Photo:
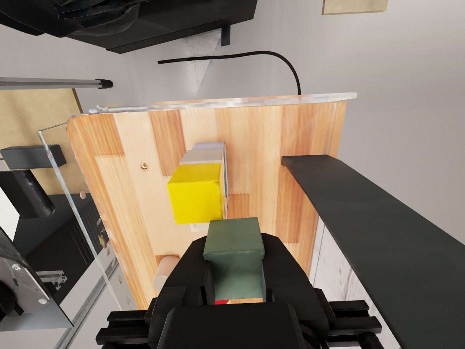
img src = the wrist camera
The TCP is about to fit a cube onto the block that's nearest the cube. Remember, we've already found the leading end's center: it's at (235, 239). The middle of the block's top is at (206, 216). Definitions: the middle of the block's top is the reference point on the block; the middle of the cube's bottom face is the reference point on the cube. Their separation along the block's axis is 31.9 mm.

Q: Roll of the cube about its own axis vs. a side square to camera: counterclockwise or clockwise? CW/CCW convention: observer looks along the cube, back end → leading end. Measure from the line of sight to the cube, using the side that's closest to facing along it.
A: Counterclockwise
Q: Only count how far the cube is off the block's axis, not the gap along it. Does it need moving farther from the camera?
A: Yes.
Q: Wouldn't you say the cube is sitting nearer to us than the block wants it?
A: Yes
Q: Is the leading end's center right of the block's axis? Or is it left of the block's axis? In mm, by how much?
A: Right, 20.7 mm
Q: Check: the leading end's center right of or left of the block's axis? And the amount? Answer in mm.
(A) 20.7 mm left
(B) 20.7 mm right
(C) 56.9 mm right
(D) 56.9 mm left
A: B
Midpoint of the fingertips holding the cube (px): (236, 251)
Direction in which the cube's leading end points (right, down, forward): [0.00, -0.33, 0.94]
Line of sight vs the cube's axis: 37°
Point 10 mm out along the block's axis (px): (205, 224)
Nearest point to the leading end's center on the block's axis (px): (201, 247)
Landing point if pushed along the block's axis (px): (234, 209)
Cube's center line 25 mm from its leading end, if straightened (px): (237, 274)
